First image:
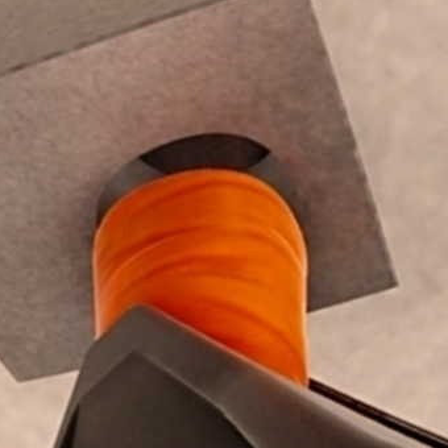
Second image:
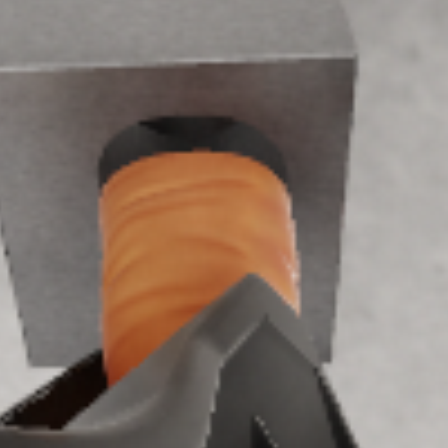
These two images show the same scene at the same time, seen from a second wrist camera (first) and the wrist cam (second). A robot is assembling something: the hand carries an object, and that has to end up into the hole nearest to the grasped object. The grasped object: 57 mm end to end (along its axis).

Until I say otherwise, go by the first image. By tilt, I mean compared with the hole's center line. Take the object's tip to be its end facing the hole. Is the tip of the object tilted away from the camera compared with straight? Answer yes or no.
no
